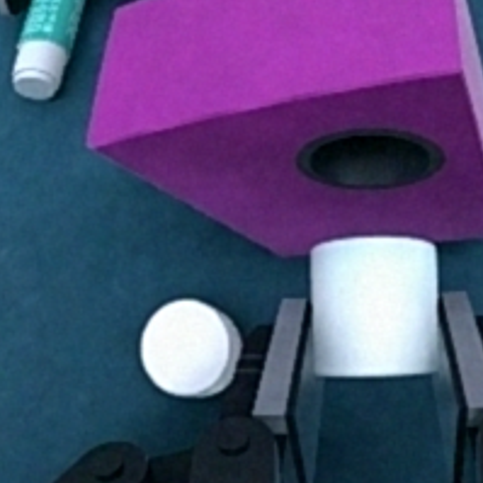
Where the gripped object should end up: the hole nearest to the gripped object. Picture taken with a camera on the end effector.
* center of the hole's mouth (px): [370, 162]
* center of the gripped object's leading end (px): [373, 250]
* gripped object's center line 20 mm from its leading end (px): [376, 349]
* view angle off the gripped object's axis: 79°
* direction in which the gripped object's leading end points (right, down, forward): [-0.03, -0.99, 0.17]
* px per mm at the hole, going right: 4.8
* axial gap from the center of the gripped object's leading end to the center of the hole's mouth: 18.7 mm
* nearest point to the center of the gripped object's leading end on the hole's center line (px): [371, 248]
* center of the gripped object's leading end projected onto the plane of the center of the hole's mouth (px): [371, 165]
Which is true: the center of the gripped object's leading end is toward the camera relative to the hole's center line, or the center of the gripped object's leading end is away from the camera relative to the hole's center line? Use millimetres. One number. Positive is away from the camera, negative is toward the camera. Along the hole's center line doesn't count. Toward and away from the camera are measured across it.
+1.6
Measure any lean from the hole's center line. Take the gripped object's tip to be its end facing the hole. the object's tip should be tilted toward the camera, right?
no
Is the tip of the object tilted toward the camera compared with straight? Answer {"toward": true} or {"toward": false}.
{"toward": true}
